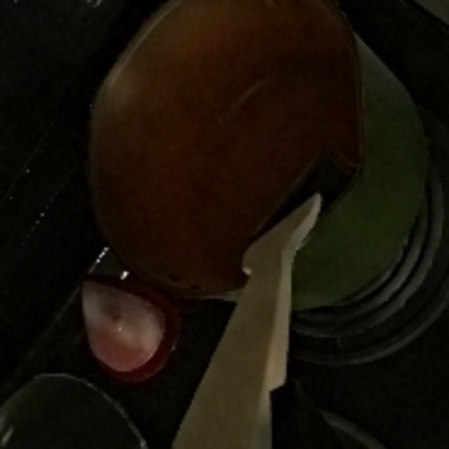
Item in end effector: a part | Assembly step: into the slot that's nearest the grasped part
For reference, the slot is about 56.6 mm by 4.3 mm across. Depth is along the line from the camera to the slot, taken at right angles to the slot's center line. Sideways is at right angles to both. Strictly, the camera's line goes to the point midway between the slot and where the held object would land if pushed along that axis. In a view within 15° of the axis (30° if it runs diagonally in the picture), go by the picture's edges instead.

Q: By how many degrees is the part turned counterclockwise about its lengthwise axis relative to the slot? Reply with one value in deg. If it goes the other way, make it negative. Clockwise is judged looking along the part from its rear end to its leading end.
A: -13
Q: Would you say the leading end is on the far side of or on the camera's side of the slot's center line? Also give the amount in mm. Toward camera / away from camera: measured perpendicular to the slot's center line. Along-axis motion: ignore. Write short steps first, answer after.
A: Leading end at (284, 220), slot at (291, 203)
Gap along the axis ≈ 48.1 mm
Pushed straight in, it lands at (293, 197)
Its miss has a component of 6.2 px towards the camera
Scale that way ≈ 1.37 px/mm
Offset = 6.2 / 1.37 = 4.5 mm
Final answer: 4.5 mm to the camera's side
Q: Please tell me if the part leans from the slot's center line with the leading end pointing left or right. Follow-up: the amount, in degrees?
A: 1° left
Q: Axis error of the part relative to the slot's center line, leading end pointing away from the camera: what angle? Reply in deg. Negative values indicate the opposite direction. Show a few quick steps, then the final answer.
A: Leading end at (284, 220)
50 mm back along its center line: (280, 235)
If it were straight, that would be at (273, 249)
The difference has a component of 14.8 px towards the camera
At about 1.69 px/mm, that's 14.8 / 1.69 = 8.8 mm
Its rear end leans asin(8.8 / 50) = 10° that way, so its leading end points away from the camera
Final answer: 10
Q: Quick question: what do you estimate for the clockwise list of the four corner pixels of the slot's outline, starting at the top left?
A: (314, 171), (319, 175), (270, 234), (265, 231)
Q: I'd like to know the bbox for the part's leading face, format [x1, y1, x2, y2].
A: [254, 195, 315, 244]
